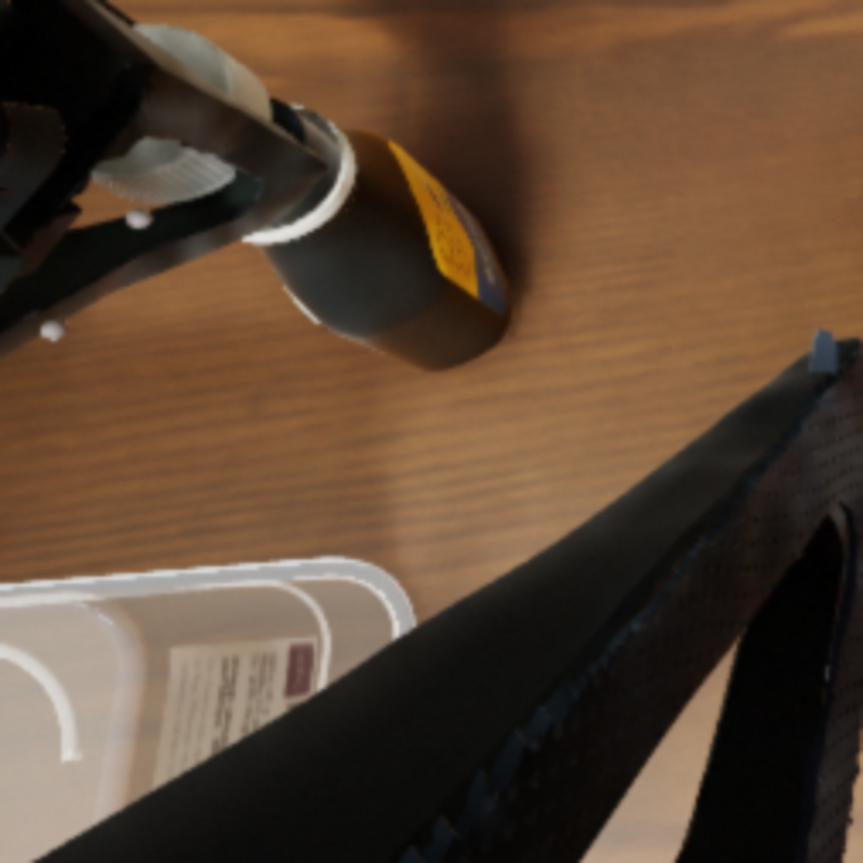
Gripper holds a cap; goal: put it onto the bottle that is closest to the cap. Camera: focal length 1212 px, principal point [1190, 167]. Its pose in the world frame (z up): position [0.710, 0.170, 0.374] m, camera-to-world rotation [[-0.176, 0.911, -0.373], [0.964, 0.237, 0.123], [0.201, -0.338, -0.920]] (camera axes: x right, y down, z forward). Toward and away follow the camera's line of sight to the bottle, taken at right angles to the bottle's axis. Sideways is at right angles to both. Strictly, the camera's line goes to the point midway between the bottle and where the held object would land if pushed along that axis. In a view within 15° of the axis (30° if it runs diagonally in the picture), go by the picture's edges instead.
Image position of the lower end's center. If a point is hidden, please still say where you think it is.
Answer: [178, 126]

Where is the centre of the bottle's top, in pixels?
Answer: [234, 148]

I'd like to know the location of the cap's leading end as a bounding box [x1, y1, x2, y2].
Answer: [83, 52, 271, 204]

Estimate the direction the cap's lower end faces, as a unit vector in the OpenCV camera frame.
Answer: [-0.19, 0.34, 0.92]

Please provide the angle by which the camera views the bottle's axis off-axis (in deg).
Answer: 33

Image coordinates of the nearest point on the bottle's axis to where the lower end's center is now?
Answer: [186, 115]

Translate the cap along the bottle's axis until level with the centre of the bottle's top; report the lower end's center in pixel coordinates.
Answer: [227, 158]

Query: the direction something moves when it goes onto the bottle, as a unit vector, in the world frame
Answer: [0.00, 0.00, -1.00]

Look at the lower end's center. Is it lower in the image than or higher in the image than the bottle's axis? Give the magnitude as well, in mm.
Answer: 2.3 mm lower

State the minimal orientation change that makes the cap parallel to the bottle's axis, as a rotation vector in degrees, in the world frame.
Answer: [-1, 0, 0]

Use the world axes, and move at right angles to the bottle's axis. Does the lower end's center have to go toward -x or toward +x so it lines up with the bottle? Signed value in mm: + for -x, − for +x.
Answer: 2.4
